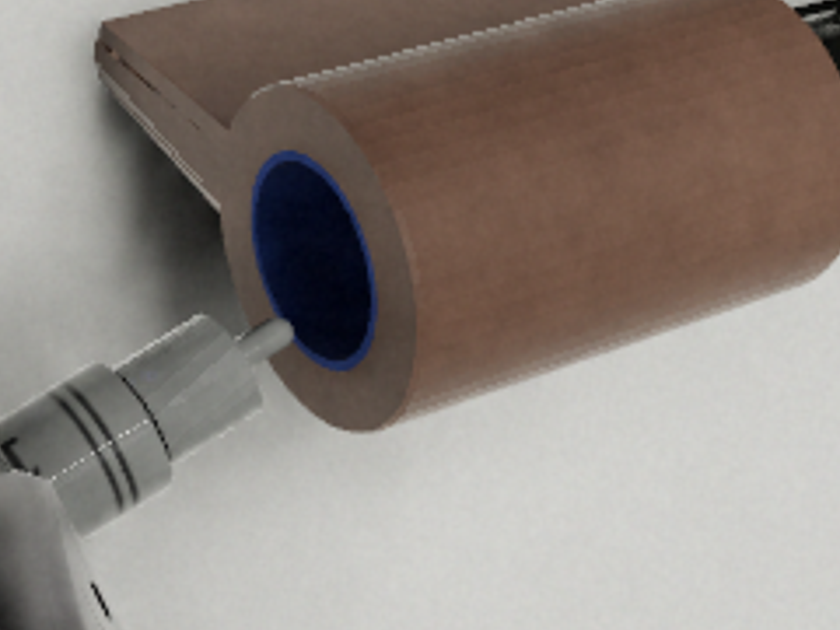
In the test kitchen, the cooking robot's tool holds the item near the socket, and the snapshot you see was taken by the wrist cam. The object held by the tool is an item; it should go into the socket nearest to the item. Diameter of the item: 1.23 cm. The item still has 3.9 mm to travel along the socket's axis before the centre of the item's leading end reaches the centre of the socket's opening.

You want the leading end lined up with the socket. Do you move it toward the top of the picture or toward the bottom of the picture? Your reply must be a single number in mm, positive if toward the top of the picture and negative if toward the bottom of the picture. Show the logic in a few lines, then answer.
Leading end at [290, 324], socket at [311, 261]
Gap along the axis ≈ 3.9 mm
Pushed straight in, it lands at [328, 312]
Its miss has a component of 54.8 px toward the bottom of the picture
Scale that way ≈ 11.53 px/mm
Offset = 54.8 / 11.53 = 4.8 mm
=> 4.8
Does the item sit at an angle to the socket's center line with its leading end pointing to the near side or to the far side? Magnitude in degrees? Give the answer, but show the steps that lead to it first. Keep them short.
If it were straight, the item would be seen about 62° from end-on
It's seen about 71° from end-on
Its back end leans 71 - 62 = 9° to the far side, so its leading end points to the near side
=> 9 deg to the near side
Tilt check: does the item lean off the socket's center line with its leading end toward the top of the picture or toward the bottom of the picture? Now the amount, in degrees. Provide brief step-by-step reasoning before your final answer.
Leading end at [290, 324]
20 mm back along its center line: [98, 444]
If it were straight, that would be at [86, 388]
The difference has a component of 57.2 px toward the bottom of the picture
At about 12.16 px/mm, that's 57.2 / 12.16 = 4.7 mm
Its back end leans asin(4.7 / 20) = 14° that way, so its leading end points toward the top of the picture
=> 14 deg up
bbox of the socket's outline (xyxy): [256, 160, 370, 360]
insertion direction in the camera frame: [0.88, -0.22, 0.41]
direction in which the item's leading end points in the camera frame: [0.83, -0.47, 0.30]
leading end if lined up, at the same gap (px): [272, 272]
